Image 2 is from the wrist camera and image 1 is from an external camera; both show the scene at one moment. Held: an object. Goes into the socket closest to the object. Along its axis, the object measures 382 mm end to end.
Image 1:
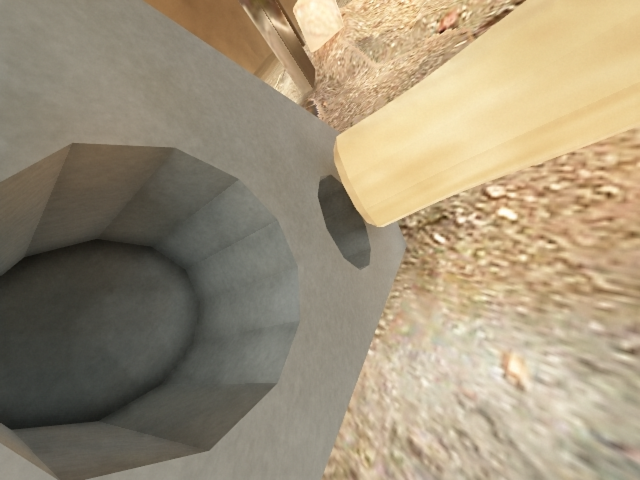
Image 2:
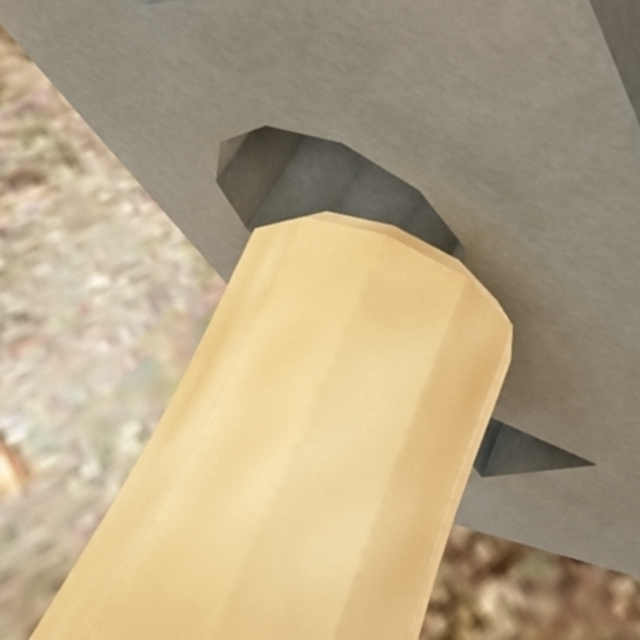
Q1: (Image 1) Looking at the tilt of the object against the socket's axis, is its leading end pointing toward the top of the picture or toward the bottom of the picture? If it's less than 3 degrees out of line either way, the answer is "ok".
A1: ok

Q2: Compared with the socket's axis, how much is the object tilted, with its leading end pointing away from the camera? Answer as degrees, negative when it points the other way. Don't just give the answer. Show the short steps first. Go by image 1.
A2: If it were straight, the object would be seen about 75° from end-on
It's seen about 79° from end-on
Its rear end leans 79 - 75 = 4° further from the camera, so its leading end points nearer to the camera
Final answer: -4

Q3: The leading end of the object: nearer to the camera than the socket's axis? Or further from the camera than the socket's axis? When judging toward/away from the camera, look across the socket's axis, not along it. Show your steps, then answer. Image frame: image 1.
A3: Image 1: leading end at x=354, y=187, socket at x=347, y=220
Image 2: leading end at x=386, y=282, socket at x=337, y=224
Let g be the gap along the axis, d the offset away from image 1's camera, and s the offset downward in image 1
s ≈ -9.3 mm
In image 1 it looks 6.5 mm out along the axis: 0.94 g + 0.34 d + 0.02 s = 6.5
In image 2 it looks 8.2 mm across the axis (right is positive): 0.77 d - 0.63 s = 8.2
Solving: g = 6.0 mm, d = 3.0 mm
Final answer: further
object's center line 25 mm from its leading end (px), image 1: x=432, y=144
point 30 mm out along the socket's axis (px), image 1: x=443, y=178
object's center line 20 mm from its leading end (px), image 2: x=317, y=444
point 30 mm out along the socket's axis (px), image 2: x=213, y=442
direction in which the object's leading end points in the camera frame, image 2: [0.36, -0.77, 0.53]
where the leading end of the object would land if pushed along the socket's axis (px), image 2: x=407, y=240
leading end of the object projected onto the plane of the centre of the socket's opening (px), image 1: x=339, y=195

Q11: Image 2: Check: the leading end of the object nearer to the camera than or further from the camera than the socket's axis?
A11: nearer

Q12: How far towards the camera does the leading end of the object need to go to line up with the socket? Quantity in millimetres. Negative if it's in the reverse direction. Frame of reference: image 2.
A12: -5.0
